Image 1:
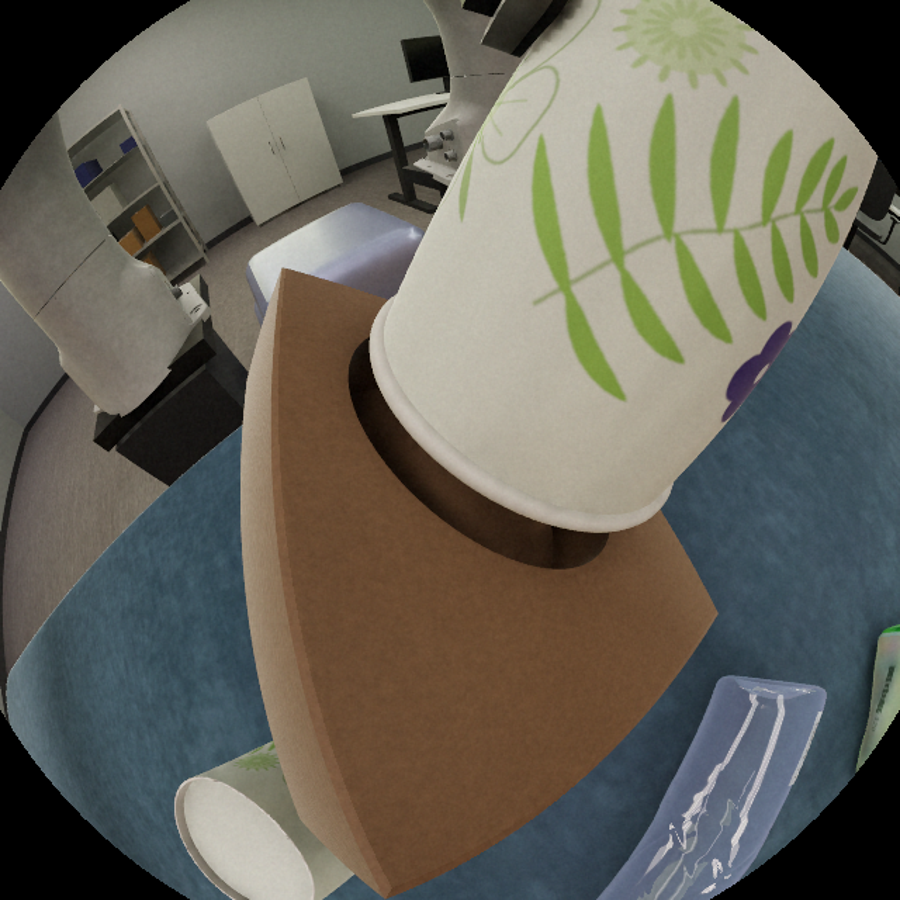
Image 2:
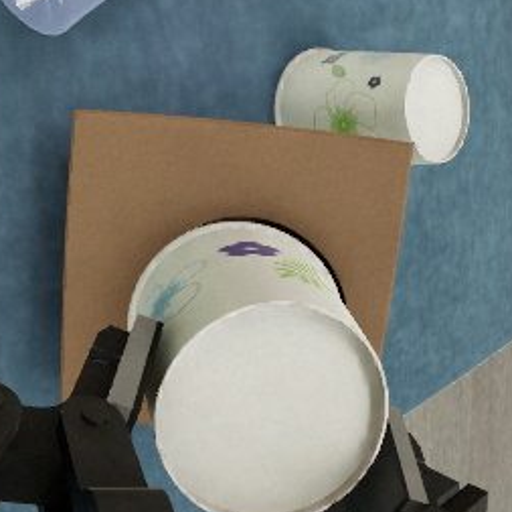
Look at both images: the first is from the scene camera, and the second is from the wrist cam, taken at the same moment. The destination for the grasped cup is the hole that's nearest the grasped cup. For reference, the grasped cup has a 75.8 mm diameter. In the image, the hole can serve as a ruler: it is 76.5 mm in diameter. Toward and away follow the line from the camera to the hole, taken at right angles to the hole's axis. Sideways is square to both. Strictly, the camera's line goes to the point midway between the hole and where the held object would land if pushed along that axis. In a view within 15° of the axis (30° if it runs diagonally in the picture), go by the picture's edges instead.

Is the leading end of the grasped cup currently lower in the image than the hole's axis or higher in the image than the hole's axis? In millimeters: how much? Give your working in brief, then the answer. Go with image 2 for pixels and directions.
Leading end at (236, 328), hole at (243, 317)
Gap along the axis ≈ 15.1 mm
Pushed straight in, it lands at (243, 317)
Its miss has a component of 0.6 px up in the image
Scale that way ≈ 2.61 px/mm
Offset = 0.6 / 2.61 = 0.2 mm
So: higher, 0.2 mm

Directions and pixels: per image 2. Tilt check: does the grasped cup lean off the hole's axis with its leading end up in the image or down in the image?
down

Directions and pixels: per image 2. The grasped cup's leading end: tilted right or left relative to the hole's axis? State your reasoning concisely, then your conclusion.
Leading end at (236, 328)
50 mm back along its center line: (254, 371)
If it were straight, that would be at (203, 378)
The difference has a component of 49.9 px right
At about 3.61 px/mm, that's 49.9 / 3.61 = 13.8 mm
Its rear end leans asin(13.8 / 50) = 16° that way, so its leading end points left
So: left
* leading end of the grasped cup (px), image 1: (541, 381)
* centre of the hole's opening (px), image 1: (500, 426)
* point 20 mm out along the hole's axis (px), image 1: (554, 365)
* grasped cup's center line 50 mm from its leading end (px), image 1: (666, 180)
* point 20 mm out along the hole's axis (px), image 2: (234, 332)
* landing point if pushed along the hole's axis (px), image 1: (501, 427)

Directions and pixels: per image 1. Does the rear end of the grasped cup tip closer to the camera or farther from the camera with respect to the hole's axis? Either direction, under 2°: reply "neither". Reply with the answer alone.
closer

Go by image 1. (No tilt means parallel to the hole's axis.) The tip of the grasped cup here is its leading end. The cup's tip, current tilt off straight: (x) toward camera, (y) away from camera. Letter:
y
